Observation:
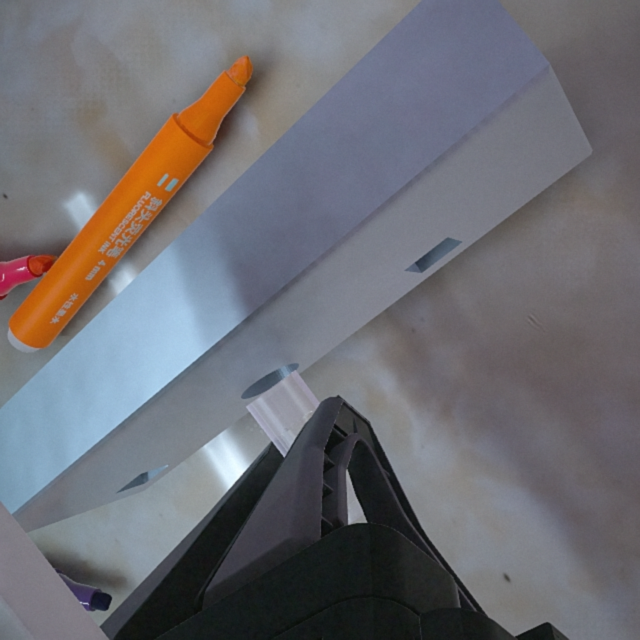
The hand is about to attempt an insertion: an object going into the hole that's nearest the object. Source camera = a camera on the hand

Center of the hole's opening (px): x=270, y=381
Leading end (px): x=270, y=388
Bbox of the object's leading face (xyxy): [245, 369, 295, 406]
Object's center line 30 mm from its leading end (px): x=343, y=486
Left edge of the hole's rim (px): x=241, y=398
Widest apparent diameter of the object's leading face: 62 px
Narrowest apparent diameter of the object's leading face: 1 px
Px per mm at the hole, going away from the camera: 0.8
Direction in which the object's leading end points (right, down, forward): [-0.60, -0.80, 0.03]
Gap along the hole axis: 2 mm
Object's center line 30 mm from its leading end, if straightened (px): x=333, y=496
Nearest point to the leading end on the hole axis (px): x=275, y=389
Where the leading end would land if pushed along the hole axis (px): x=266, y=380
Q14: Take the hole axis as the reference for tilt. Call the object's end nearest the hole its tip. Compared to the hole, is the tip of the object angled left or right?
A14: Left.
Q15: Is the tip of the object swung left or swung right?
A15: It's swung left.
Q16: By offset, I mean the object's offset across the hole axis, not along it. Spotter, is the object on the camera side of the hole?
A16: Yes
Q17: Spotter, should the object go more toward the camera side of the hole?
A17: No
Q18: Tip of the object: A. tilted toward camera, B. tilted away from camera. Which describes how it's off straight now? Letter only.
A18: A
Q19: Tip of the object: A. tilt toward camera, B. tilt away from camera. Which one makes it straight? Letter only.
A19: B
